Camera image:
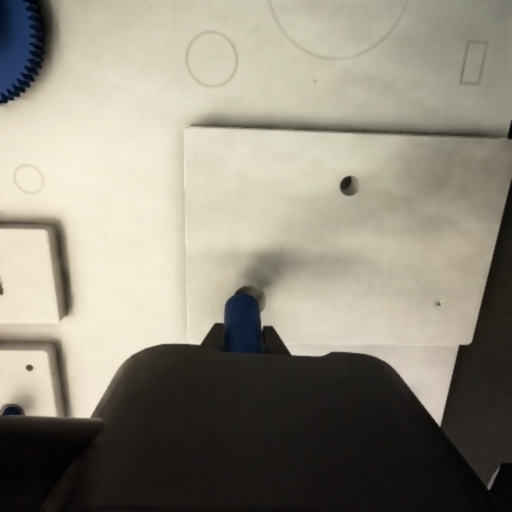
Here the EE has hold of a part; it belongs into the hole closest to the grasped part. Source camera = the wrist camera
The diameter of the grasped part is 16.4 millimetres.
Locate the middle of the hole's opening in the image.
(249, 301)
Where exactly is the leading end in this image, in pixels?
(242, 308)
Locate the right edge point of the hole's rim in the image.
(266, 300)
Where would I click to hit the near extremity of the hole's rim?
(248, 285)
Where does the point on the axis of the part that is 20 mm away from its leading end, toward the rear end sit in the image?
(242, 333)
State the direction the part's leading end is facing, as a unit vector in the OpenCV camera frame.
[-0.04, -0.43, 0.90]
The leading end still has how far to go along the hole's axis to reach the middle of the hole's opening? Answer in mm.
11.1 mm
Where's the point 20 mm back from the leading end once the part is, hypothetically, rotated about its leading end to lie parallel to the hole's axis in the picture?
(242, 329)
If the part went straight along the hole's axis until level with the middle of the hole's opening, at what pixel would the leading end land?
(241, 298)
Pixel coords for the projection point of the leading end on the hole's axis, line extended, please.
(250, 311)
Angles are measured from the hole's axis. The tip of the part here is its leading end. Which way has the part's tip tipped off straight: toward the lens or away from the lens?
Toward the lens, by 6.1°.
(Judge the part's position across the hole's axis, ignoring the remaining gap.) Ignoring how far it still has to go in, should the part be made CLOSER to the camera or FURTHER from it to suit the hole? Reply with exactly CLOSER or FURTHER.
FURTHER
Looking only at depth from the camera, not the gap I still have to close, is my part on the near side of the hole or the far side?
It's on the near side.
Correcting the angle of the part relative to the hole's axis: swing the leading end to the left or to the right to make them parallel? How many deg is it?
0.4 deg left
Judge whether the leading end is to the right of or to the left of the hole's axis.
left
